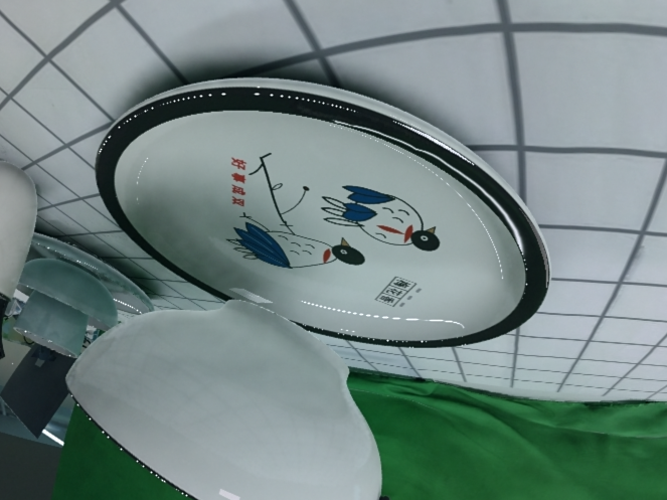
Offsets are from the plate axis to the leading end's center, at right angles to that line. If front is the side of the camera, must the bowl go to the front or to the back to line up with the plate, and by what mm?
To the back, 13.0 mm.
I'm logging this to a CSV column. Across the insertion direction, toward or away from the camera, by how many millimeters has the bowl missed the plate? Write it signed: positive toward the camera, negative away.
13.0
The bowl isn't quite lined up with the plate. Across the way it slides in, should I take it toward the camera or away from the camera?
away
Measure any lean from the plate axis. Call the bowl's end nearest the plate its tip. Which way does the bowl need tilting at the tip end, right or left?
Left
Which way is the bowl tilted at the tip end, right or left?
Right
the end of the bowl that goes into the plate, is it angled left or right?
right
